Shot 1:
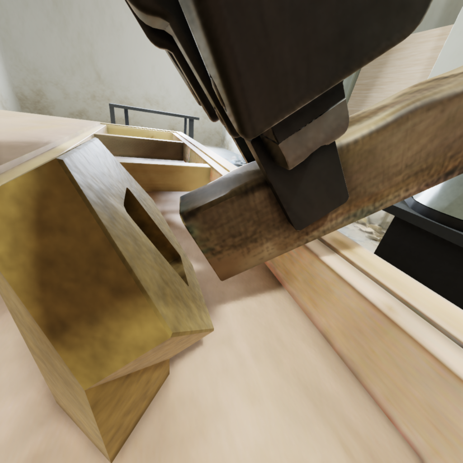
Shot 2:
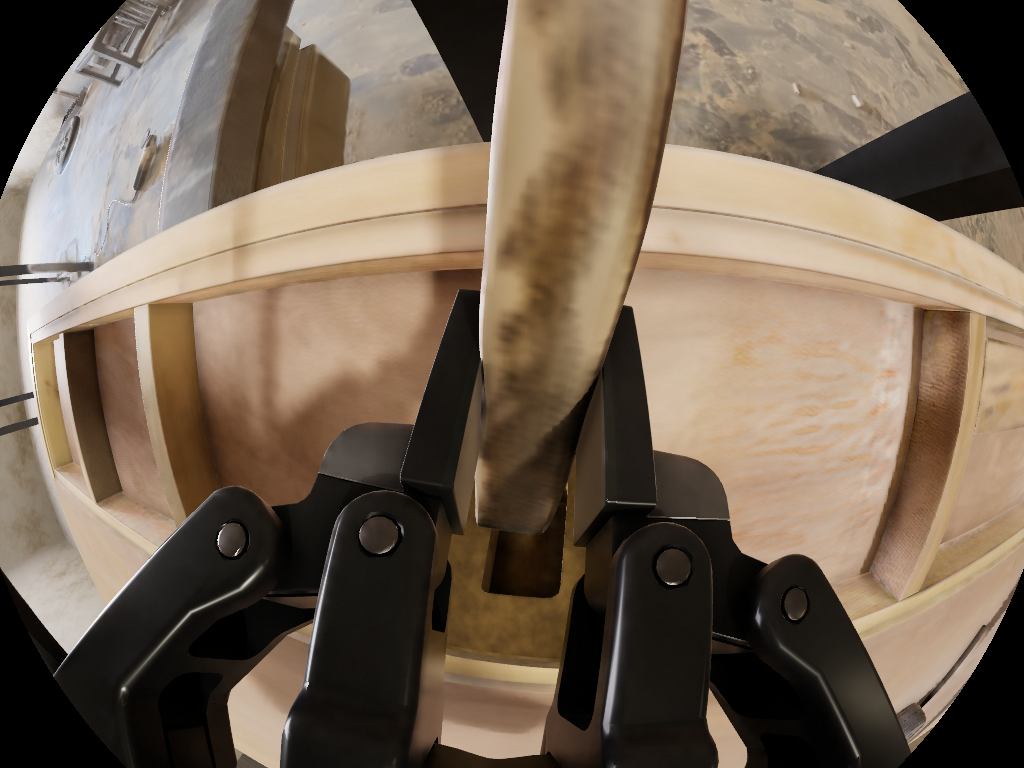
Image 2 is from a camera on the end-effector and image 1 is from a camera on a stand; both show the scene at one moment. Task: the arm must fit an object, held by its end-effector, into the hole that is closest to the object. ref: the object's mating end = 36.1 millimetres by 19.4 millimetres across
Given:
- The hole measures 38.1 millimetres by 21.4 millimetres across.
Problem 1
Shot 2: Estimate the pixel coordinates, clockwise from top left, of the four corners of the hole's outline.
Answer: (500, 477), (568, 481), (560, 599), (479, 591)
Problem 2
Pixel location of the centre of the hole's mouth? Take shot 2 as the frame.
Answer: (527, 533)
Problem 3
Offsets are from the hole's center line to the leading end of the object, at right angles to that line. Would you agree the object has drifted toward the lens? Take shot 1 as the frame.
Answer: No
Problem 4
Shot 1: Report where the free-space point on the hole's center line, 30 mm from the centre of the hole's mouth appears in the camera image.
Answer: (228, 198)
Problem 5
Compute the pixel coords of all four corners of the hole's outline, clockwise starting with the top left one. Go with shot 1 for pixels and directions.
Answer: (126, 185), (180, 255), (189, 287), (122, 208)
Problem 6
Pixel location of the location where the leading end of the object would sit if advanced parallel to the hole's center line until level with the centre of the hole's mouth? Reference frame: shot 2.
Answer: (522, 498)
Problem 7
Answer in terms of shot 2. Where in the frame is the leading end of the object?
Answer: (520, 475)
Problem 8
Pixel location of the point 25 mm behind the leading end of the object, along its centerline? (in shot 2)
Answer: (531, 414)
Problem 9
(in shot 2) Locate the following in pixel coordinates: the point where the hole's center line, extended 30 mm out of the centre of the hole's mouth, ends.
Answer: (521, 474)
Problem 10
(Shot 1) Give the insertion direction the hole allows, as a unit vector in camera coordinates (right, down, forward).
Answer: [-0.86, 0.50, -0.09]
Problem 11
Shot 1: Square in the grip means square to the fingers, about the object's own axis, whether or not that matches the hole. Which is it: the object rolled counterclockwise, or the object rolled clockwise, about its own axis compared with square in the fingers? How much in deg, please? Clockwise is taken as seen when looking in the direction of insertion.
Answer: 3° clockwise
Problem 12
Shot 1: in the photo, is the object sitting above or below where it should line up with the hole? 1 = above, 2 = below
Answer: 2
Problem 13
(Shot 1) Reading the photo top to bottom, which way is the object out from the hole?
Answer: Toward the bottom
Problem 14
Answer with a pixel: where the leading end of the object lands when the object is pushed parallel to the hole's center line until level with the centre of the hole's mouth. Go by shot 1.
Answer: (174, 255)
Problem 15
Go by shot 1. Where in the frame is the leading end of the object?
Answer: (200, 240)
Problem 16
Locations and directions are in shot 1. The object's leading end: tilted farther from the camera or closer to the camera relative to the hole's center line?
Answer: Farther
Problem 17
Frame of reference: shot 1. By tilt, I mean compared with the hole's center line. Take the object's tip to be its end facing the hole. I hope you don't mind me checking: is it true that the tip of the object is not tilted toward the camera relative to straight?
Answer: Yes
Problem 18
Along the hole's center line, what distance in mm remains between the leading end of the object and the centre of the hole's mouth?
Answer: 12.4 mm
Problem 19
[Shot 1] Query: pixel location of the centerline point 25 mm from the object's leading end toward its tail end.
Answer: (255, 215)
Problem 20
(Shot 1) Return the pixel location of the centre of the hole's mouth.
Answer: (158, 238)
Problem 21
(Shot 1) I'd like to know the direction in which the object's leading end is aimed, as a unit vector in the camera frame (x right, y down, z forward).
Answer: [-0.91, 0.42, 0.05]
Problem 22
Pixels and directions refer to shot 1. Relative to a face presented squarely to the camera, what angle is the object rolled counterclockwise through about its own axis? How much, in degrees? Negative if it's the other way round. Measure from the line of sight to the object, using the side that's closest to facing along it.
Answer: 34
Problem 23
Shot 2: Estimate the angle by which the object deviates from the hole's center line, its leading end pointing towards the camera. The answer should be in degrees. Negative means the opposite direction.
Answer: -2
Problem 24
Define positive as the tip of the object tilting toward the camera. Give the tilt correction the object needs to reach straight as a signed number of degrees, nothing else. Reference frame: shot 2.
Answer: 2
